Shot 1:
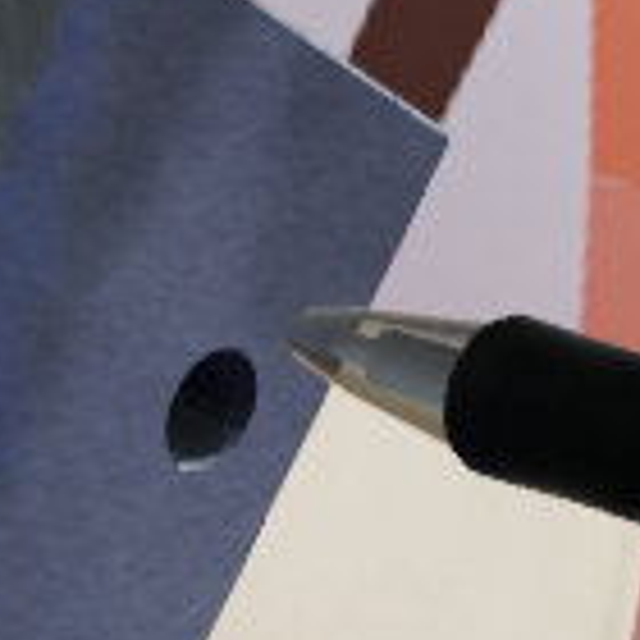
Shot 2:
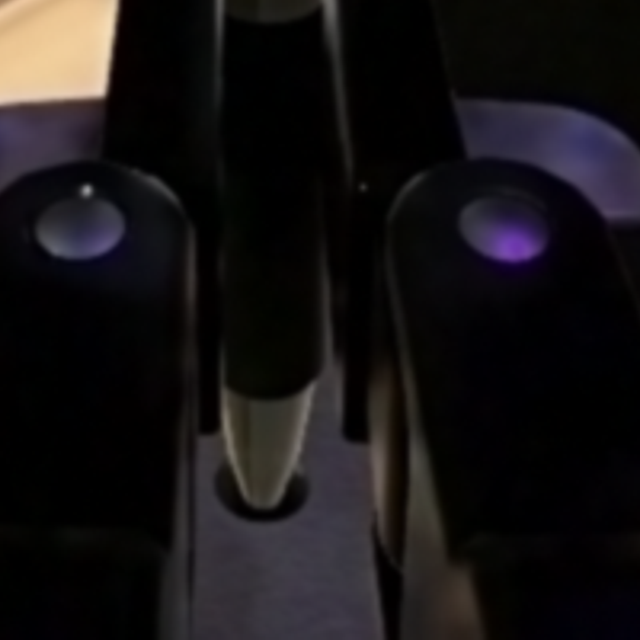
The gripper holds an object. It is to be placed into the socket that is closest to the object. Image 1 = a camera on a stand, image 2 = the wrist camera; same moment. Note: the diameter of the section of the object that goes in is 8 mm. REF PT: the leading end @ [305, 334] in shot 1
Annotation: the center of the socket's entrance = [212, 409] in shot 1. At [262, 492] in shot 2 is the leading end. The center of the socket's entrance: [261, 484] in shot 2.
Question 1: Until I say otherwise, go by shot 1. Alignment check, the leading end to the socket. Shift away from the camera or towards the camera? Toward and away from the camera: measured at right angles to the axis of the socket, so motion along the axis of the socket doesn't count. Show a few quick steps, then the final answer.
Shot 1: leading end at [305, 334], socket at [212, 409]
Shot 2: leading end at [262, 492], socket at [261, 484]
Let g be the gap along the axis, d the offset away from shot 1's camera, and s the offset downward in shot 1
s ≈ -7.9 mm
In shot 1 it looks 3.6 mm out along the axis: 0.79 g + 0.61 d + 0.01 s = 3.6
In shot 2 it looks 0.1 mm across the axis (right is positive): -0.94 d + 0.34 s = 0.1
Solving: g = 6.9 mm, d = -3.0 mm
Answer: away

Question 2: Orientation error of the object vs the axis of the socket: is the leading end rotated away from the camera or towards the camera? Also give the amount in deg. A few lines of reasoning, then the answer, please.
Leading end at [305, 334]
20 mm back along its center line: [526, 402]
If it were straight, that would be at [519, 432]
The difference has a component of 5.4 px towards the camera
At about 7.83 px/mm, that's 5.4 / 7.83 = 0.7 mm
Its rear end leans asin(0.7 / 20) = 2° that way, so its leading end points away from the camera
Answer: away, 2 deg

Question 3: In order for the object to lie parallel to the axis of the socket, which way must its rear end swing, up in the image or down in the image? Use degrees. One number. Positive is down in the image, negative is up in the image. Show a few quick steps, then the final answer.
Leading end at [305, 334]
20 mm back along its center line: [526, 402]
If it were straight, that would be at [519, 432]
The difference has a component of 30.3 px up in the image
At about 14.74 px/mm, that's 30.3 / 14.74 = 2.1 mm
Its rear end leans asin(2.1 / 20) = 6° that way, so its leading end points down in the image
Answer: 6

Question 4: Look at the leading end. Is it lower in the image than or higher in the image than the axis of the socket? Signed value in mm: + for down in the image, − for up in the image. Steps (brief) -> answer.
Leading end at [305, 334], socket at [212, 409]
Gap along the axis ≈ 7.0 mm
Pushed straight in, it lands at [235, 302]
Its miss has a component of 107.1 px up in the image
Scale that way ≈ 13.53 px/mm
Offset = 107.1 / 13.53 = 7.9 mm
Answer: -7.9
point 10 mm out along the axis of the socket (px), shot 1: [310, 458]
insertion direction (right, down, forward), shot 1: [-0.72, -0.37, 0.59]
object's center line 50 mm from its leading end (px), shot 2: [269, 45]
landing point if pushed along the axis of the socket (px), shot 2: [261, 552]

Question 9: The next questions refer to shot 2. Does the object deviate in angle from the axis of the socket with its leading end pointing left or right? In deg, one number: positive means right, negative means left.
0

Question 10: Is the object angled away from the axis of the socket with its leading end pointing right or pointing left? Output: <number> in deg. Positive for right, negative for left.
0
